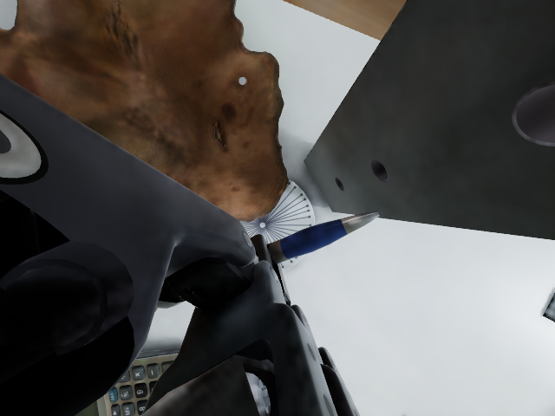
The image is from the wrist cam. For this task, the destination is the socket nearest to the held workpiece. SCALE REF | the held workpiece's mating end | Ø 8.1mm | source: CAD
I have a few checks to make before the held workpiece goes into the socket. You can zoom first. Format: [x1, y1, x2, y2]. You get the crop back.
[290, 140, 460, 310]
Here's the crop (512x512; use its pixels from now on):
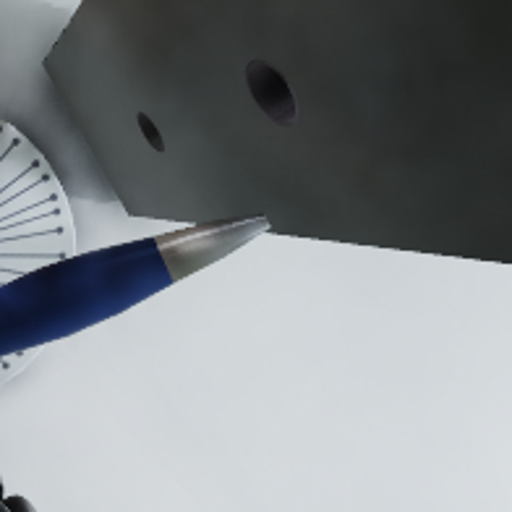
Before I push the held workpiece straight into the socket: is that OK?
No. Swing the held workpiece's tail end 8.1 degrees toward the bottom of the picture and 15.9 degrees toward the viewer, pivoting on its leading end. Shift the held workpiece 15.0 mm toward the top of the picture and 3.2 mm toward the viewer. Then push it straight in.
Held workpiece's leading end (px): (266, 220)
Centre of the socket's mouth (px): (270, 93)
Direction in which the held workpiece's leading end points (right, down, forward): [0.87, -0.40, -0.29]
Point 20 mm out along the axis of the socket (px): (148, 164)
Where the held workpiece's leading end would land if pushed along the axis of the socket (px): (323, 187)
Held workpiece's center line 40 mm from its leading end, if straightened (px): (22, 360)
